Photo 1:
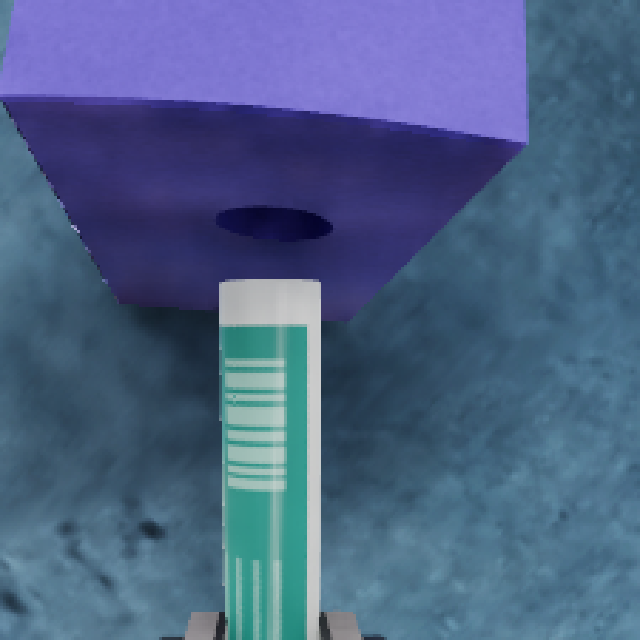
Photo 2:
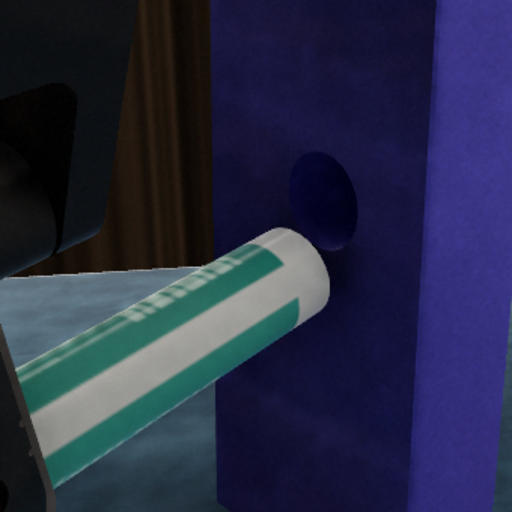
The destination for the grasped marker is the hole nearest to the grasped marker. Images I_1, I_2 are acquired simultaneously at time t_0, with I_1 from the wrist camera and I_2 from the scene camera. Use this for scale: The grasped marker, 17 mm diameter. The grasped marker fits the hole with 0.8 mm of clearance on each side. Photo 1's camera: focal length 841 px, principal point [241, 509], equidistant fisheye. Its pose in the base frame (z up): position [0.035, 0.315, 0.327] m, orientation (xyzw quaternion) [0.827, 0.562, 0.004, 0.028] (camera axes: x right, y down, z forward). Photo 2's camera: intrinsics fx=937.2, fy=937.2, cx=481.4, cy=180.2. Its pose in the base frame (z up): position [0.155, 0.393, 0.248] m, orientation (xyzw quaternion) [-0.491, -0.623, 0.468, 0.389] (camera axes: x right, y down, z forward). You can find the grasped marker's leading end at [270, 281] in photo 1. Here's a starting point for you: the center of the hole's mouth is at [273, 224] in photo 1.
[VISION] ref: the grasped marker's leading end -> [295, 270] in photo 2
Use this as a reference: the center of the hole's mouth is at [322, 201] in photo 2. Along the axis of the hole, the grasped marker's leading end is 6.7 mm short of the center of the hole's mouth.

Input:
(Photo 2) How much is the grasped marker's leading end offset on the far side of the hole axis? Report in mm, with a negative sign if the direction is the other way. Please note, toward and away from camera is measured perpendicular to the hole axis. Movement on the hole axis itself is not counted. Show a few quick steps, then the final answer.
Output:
Photo 2: leading end at [295, 270], hole at [322, 201]
Photo 1: leading end at [270, 281], hole at [273, 224]
Let g be the gap along the axis, d the offset away from photo 2's camera, and s the offset downward in photo 2
s ≈ 10.6 mm
In photo 2 it looks 7.8 mm out along the axis: 0.77 g + 0.64 d - 0.03 s = 7.8
In photo 1 it looks 0.1 mm across the axis (right is positive): -0.91 d + 0.41 s = 0.1
Solving: g = 6.7 mm, d = 4.7 mm
=> 4.7
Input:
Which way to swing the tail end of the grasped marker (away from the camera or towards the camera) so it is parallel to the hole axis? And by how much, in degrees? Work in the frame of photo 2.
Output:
Away, 1°
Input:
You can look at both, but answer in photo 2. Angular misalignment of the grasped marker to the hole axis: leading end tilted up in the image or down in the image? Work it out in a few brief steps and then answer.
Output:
Leading end at [295, 270]
30 mm back along its center line: [160, 352]
If it were straight, that would be at [146, 320]
The difference has a component of 34.1 px down in the image
At about 6.44 px/mm, that's 34.1 / 6.44 = 5.3 mm
Its tail end leans asin(5.3 / 30) = 10° that way, so its leading end points up in the image
=> Up
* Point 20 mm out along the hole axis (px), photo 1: [264, 349]
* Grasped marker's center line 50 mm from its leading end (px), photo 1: [271, 570]
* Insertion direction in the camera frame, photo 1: [0.08, -1.00, -0.05]
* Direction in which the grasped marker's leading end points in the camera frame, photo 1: [-0.01, -0.98, -0.21]
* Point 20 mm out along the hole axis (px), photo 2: [231, 225]
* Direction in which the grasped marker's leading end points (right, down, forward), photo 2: [0.55, -0.35, 0.76]
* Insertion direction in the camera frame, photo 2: [0.62, -0.19, 0.76]
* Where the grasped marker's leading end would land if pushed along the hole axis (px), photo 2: [323, 261]
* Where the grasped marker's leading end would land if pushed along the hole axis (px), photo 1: [273, 243]
